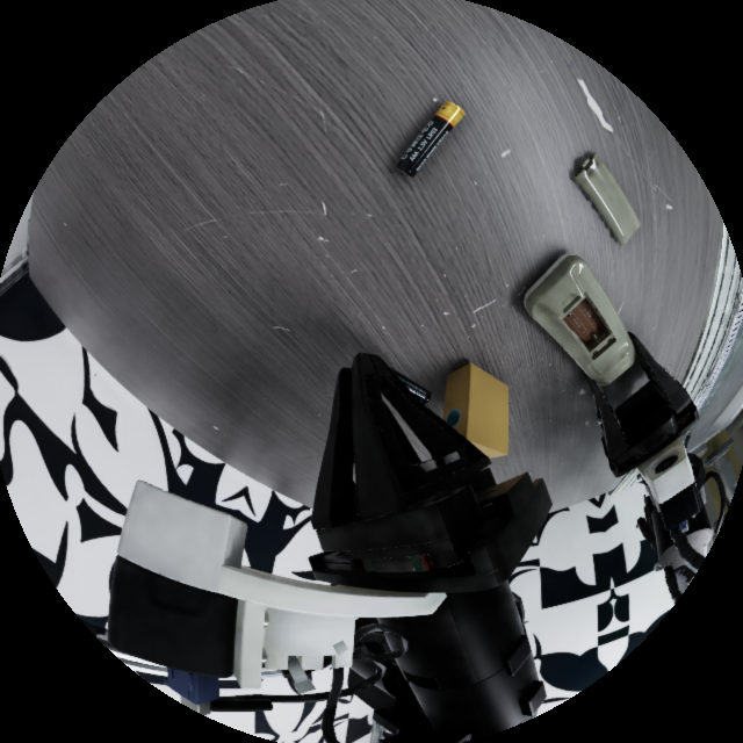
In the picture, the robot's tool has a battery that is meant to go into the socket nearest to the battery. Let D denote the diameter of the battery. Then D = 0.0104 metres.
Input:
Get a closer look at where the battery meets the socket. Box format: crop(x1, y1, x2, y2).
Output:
crop(370, 340, 490, 460)
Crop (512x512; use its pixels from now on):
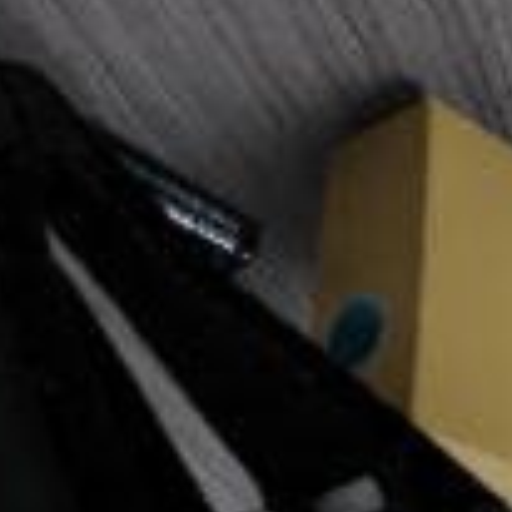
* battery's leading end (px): [239, 246]
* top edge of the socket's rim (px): [370, 299]
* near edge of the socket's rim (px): [376, 345]
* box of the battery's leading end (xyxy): [214, 214, 265, 279]
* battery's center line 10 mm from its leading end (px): [189, 218]
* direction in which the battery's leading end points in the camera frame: [0.80, 0.45, 0.40]
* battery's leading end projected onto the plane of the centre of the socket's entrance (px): [370, 307]

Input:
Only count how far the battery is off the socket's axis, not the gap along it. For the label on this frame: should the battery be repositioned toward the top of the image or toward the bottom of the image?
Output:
Bottom

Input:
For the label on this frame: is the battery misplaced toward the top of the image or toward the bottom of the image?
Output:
Top

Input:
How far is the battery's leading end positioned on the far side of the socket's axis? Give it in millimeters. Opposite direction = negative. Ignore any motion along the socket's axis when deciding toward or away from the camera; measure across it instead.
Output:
-1

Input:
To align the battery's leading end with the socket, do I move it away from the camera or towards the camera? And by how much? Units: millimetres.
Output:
away, 1 mm
